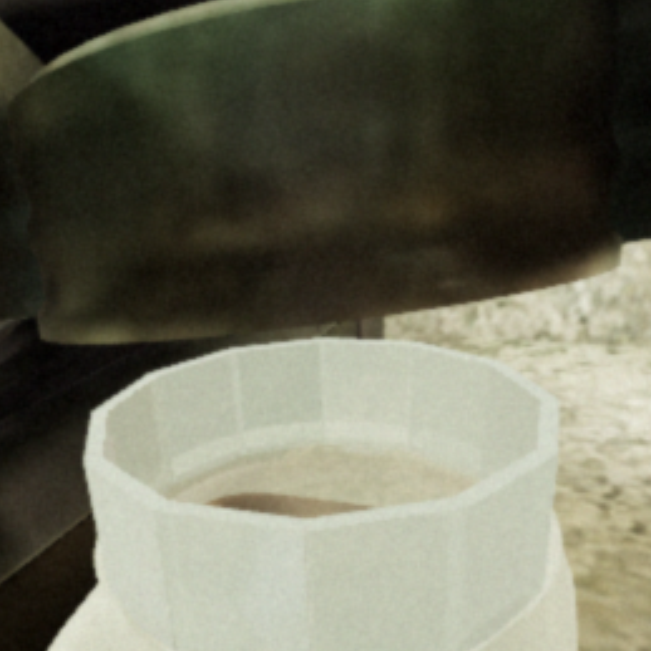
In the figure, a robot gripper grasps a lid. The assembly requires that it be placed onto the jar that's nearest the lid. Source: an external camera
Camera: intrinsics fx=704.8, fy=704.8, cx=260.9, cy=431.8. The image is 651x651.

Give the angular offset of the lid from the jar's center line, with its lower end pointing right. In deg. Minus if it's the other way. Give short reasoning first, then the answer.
Lower end at (319, 294)
10 mm back along its center line: (306, 165)
If it were straight, that would be at (314, 164)
The difference has a component of 8.2 px left
At about 13.01 px/mm, that's 8.2 / 13.01 = 0.6 mm
Its tail end leans asin(0.6 / 10) = 3° that way, so its lower end points right
Answer: 3
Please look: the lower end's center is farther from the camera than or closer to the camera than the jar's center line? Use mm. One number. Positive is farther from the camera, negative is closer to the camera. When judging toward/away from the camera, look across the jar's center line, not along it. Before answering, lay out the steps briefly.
Lower end at (319, 294), jar at (314, 405)
Gap along the axis ≈ 8.9 mm
Pushed straight on, it lands at (323, 396)
Its miss has a component of 8.8 px farther from the camera
Scale that way ≈ 4.33 px/mm
Offset = 8.8 / 4.33 = 2.0 mm
Answer: 2.0
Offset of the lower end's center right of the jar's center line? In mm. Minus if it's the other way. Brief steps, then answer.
Lower end at (319, 294), jar at (314, 405)
Gap along the axis ≈ 8.9 mm
Pushed straight on, it lands at (323, 396)
Its miss has a component of 8.8 px right
Scale that way ≈ 11.7 px/mm
Offset = 8.8 / 11.7 = 0.8 mm
Answer: 0.8
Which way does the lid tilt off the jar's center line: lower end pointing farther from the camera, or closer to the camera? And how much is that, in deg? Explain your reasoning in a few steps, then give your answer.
If it were straight, the lid would be seen about 77° from end-on
It's seen about 86° from end-on
Its tail end leans 86 - 77 = 9° farther from the camera, so its lower end points closer to the camera
Answer: closer, 9°
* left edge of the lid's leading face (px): (54, 326)
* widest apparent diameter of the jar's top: 479 px
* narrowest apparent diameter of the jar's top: 187 px
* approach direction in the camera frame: [0.07, 0.91, 0.41]
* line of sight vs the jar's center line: 68°
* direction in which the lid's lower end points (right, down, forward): [0.12, 0.96, 0.25]
